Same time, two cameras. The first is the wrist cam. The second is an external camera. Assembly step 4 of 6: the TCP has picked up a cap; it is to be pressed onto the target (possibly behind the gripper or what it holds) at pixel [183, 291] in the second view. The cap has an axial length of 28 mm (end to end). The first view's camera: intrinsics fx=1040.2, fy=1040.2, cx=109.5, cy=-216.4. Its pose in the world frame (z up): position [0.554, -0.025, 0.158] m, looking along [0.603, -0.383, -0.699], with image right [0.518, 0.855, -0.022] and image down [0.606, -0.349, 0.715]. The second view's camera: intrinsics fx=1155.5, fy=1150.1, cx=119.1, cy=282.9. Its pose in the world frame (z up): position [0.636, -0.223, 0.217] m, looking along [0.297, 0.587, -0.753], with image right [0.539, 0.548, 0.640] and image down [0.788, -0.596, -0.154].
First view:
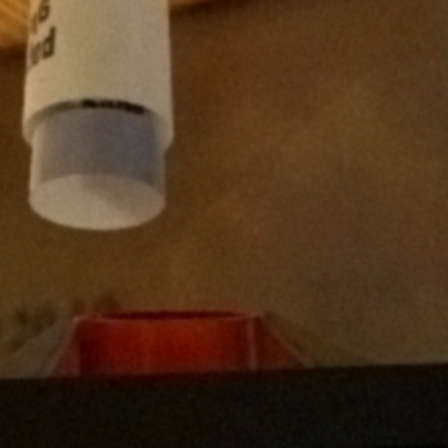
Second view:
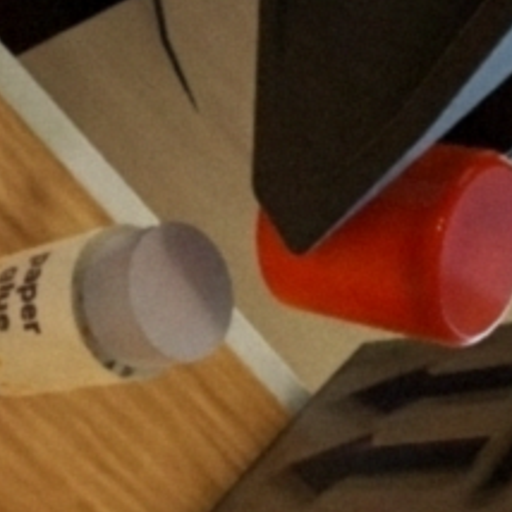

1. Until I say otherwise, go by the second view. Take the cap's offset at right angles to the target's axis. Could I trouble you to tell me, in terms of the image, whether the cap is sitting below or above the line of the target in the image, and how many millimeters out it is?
Above, 6 mm

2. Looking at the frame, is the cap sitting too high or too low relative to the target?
Too high

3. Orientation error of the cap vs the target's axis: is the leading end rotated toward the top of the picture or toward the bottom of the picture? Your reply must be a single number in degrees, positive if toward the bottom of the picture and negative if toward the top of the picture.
-20

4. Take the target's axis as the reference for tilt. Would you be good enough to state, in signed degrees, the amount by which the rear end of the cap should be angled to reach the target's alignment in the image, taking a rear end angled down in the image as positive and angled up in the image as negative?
-20°

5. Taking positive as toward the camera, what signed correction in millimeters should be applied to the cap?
+11 mm

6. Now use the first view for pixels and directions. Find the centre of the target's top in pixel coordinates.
(96, 203)

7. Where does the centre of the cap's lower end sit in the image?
(167, 315)

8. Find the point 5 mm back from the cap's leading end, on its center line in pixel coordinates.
(168, 355)

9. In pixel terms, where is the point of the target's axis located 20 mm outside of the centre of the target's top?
(92, 338)

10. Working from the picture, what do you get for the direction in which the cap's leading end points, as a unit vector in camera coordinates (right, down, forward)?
[-0.01, -0.91, 0.41]

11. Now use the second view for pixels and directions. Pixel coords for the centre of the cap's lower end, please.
(313, 220)

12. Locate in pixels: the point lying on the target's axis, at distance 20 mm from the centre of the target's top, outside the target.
(280, 270)

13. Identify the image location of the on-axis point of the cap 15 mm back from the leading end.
(401, 236)

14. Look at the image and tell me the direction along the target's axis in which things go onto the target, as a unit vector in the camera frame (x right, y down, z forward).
[-0.64, 0.15, 0.75]

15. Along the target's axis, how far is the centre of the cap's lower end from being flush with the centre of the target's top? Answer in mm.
19 mm

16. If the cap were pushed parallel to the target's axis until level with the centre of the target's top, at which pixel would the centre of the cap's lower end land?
(223, 242)

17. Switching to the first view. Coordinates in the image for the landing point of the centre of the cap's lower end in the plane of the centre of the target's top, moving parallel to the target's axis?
(165, 187)

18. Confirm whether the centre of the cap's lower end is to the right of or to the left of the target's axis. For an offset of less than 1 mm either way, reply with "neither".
right

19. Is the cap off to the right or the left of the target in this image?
The right
